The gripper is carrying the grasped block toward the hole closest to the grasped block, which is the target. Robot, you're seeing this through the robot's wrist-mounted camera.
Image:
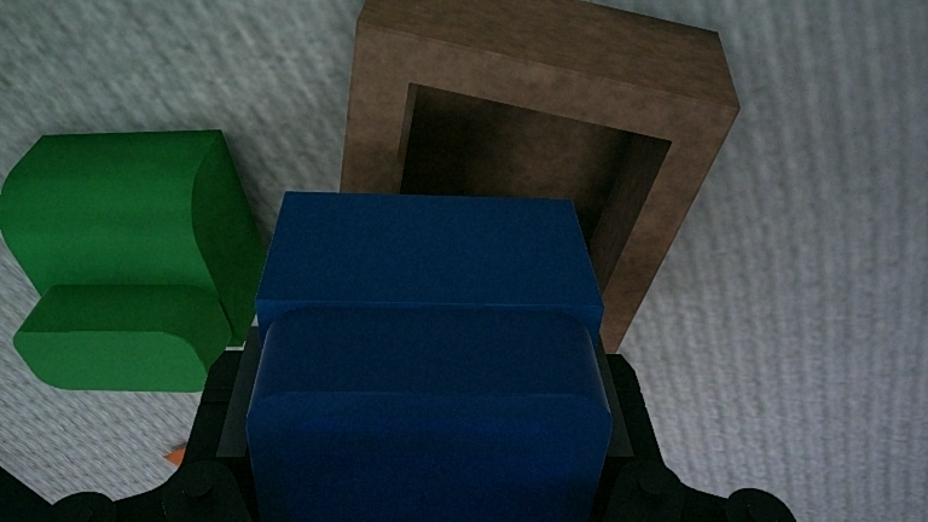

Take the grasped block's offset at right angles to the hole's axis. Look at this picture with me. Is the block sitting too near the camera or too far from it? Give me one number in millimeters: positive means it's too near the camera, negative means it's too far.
-6.4 mm
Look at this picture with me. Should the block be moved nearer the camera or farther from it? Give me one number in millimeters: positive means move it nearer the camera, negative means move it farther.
+6.4 mm
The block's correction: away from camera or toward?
Toward the camera.
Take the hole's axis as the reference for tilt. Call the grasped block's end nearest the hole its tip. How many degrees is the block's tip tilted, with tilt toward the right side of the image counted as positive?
-8°
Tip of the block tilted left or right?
Left
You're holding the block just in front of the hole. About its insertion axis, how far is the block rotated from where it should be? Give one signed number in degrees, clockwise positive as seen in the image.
-8°
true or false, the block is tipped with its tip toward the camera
false
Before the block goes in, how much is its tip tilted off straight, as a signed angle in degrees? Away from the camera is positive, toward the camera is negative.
+7°
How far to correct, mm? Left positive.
-18.0 mm
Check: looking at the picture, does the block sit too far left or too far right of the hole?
Too far left
